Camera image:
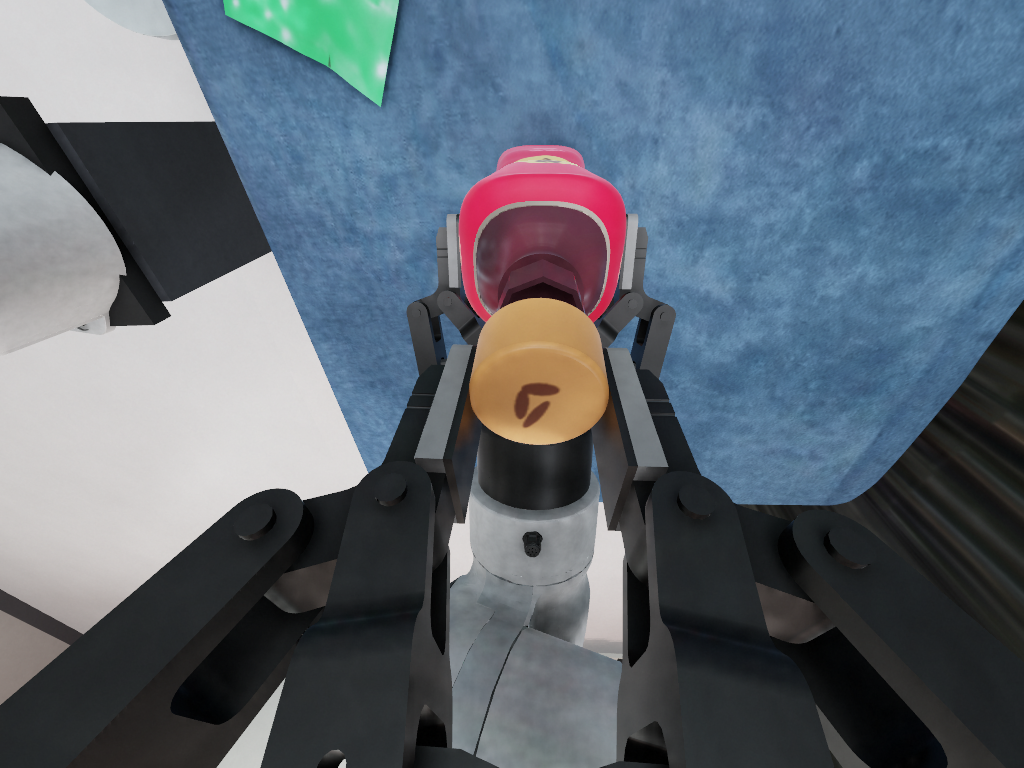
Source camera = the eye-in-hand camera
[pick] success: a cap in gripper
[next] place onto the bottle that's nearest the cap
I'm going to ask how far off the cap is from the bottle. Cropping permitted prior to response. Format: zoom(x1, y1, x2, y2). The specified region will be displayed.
zoom(420, 170, 650, 400)
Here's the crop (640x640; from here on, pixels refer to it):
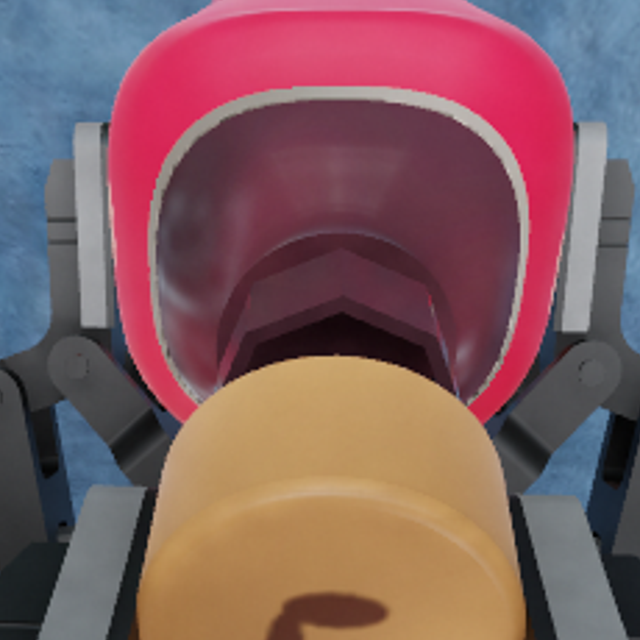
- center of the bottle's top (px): (336, 422)
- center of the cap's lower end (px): (330, 507)
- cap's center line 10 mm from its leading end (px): (328, 580)
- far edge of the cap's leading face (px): (331, 630)
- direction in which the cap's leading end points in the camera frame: [0.07, -0.67, 0.74]
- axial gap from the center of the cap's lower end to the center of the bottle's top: 0.0127 m
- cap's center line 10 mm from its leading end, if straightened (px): (330, 570)
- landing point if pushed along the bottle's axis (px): (330, 441)

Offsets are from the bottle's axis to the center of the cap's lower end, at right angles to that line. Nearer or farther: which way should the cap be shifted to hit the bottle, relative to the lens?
Nearer

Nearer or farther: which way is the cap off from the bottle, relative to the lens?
Farther

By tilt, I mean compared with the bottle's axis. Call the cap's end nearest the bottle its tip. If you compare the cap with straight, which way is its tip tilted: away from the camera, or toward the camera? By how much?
Toward the camera, 6 degrees
